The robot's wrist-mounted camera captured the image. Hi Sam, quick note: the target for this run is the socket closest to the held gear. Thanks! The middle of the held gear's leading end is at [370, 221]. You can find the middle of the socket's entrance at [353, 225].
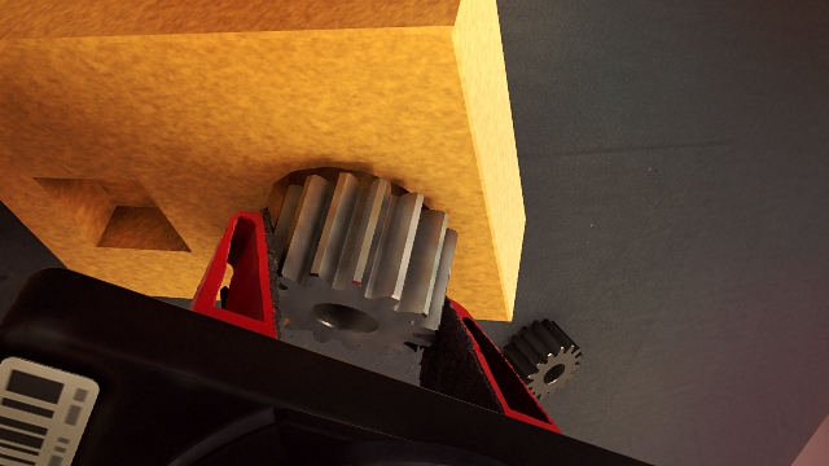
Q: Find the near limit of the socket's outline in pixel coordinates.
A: [367, 172]
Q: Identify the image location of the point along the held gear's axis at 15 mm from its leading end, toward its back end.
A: [355, 277]
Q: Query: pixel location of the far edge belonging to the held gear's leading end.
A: [359, 257]
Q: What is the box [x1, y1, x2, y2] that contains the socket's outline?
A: [264, 167, 442, 275]
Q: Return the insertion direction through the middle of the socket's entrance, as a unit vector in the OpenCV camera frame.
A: [0.19, -0.81, 0.55]
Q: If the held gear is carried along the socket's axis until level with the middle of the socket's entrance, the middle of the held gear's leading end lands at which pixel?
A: [372, 214]
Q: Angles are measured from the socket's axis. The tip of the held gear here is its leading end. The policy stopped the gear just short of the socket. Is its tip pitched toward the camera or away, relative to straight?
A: Its tip is pitched toward the camera.
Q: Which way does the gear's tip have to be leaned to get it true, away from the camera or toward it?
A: Away
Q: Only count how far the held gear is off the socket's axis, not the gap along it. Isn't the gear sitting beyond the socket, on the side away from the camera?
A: No
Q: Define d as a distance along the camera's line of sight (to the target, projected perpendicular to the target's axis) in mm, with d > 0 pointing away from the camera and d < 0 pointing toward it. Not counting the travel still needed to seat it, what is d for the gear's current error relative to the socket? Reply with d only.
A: -7.3
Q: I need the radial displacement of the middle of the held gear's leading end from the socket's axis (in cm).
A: 0.82
